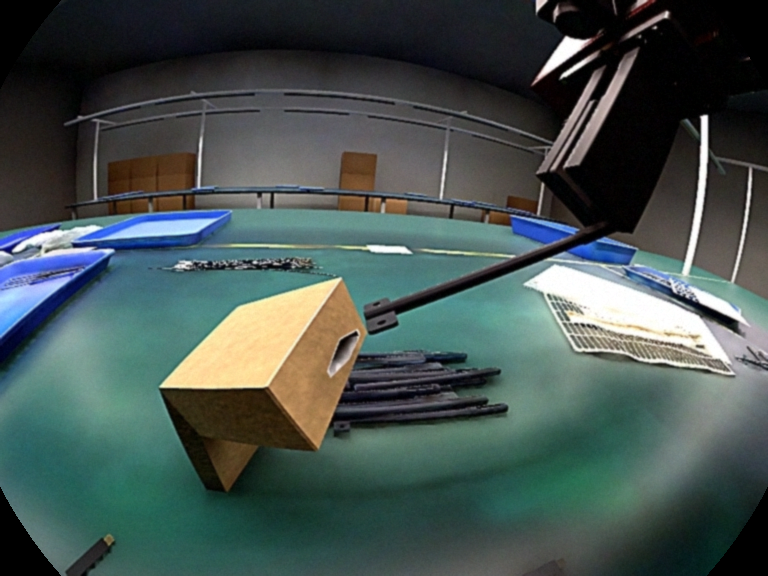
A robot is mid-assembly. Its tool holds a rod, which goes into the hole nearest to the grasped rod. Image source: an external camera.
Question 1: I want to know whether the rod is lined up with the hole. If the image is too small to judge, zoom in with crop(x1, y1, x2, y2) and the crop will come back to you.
crop(250, 110, 650, 510)
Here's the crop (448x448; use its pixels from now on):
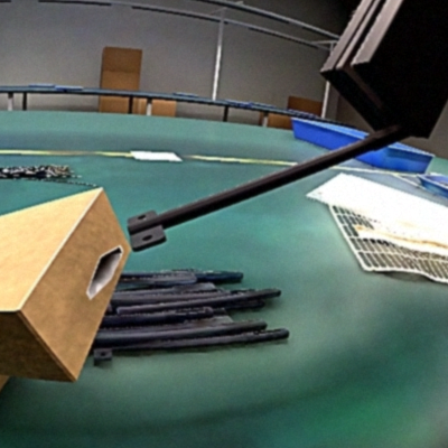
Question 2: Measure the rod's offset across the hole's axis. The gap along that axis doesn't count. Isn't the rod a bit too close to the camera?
Yes
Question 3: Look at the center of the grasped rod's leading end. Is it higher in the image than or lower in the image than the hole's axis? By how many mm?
higher, 7.1 mm
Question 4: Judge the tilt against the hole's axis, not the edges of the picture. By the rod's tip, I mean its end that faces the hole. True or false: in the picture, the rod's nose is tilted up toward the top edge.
False
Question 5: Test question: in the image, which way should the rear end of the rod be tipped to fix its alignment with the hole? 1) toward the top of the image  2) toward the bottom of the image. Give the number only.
2
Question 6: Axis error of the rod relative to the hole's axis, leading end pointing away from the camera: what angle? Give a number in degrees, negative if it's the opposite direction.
-19.4
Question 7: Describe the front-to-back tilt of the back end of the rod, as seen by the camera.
Leaning away from the camera
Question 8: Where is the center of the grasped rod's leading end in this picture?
(129, 233)
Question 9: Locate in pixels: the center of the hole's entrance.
(106, 268)
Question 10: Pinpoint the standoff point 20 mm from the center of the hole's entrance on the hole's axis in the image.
(184, 254)
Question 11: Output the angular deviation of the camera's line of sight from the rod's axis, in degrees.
85.7°
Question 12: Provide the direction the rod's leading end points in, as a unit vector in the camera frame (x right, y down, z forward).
[-0.94, 0.33, -0.02]
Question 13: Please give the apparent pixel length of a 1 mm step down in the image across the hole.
4.1
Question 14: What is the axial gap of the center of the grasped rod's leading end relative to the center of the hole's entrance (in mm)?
9.2 mm
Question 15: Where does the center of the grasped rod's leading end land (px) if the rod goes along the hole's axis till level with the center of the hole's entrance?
(94, 240)
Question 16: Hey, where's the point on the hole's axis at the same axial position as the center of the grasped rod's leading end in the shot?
(140, 262)
